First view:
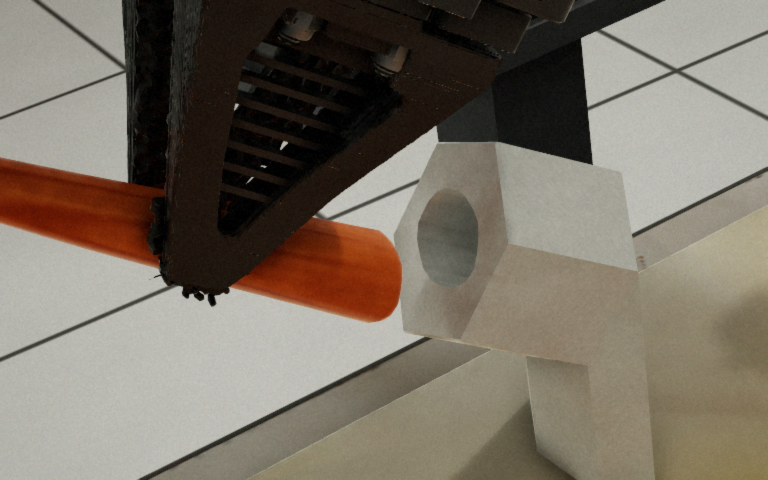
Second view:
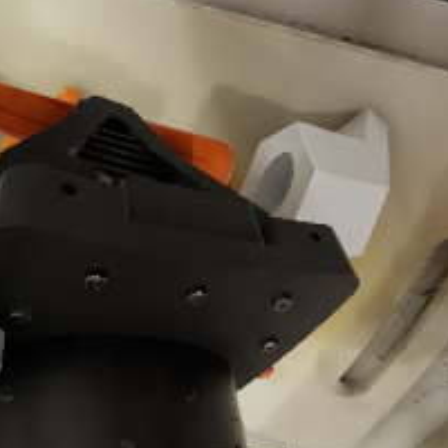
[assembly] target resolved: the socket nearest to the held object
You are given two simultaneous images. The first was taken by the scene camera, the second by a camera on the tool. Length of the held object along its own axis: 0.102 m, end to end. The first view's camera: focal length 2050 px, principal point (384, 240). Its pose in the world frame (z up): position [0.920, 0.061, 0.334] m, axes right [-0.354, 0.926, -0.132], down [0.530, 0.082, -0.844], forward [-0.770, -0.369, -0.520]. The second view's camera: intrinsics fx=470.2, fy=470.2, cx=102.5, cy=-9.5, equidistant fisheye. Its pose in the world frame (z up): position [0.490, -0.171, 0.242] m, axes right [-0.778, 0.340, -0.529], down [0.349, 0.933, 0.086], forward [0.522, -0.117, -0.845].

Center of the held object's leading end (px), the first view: (384, 279)
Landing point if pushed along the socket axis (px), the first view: (444, 291)
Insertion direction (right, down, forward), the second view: [0.94, 0.35, 0.06]
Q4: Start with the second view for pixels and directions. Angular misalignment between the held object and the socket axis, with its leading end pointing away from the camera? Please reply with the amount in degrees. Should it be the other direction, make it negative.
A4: +1
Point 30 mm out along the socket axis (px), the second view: (200, 169)
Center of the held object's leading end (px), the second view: (221, 175)
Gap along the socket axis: 16.0 mm
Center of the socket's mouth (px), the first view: (448, 238)
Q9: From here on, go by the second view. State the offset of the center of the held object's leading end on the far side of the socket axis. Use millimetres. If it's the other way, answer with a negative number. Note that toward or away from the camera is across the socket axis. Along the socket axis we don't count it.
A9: +12.5
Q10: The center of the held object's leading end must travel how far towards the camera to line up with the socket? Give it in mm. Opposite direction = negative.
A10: +12.5
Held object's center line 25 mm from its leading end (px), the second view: (162, 159)
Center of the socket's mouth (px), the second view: (271, 188)
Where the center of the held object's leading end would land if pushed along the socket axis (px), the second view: (256, 184)
